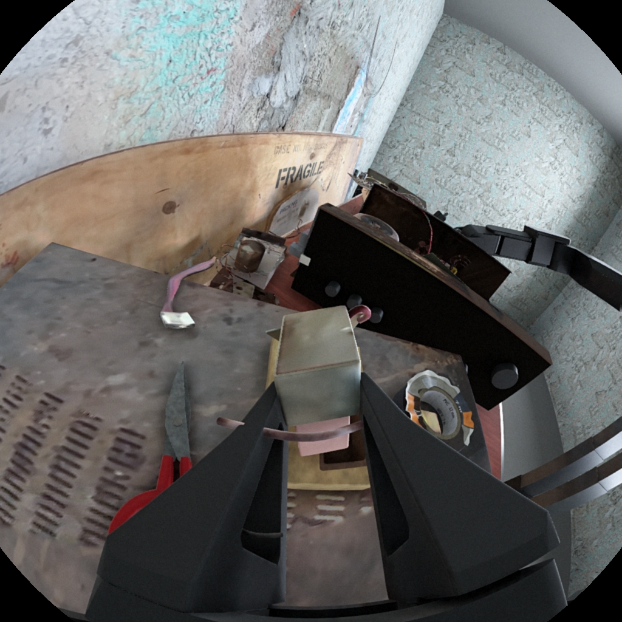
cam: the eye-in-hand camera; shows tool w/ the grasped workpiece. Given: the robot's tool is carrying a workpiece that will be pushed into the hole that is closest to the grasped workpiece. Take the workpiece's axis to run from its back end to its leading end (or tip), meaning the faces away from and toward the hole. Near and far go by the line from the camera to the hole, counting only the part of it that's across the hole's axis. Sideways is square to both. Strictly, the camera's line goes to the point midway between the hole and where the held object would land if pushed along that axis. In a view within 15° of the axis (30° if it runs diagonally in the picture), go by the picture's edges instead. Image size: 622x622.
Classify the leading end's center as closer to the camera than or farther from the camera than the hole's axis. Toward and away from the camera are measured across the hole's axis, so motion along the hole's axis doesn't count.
Closer

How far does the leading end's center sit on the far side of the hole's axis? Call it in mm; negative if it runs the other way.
-11.9

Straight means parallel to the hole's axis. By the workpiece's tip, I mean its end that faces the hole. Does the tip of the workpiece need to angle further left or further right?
Further left

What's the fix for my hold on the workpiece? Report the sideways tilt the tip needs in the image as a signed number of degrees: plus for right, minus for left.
-29°
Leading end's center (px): [323, 421]
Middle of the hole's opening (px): [343, 428]
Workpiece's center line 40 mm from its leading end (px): [313, 355]
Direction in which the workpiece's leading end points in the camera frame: [0.12, 0.88, 0.47]
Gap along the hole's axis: 9.8 mm
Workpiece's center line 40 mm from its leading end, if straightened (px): [363, 379]
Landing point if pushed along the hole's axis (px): [315, 428]
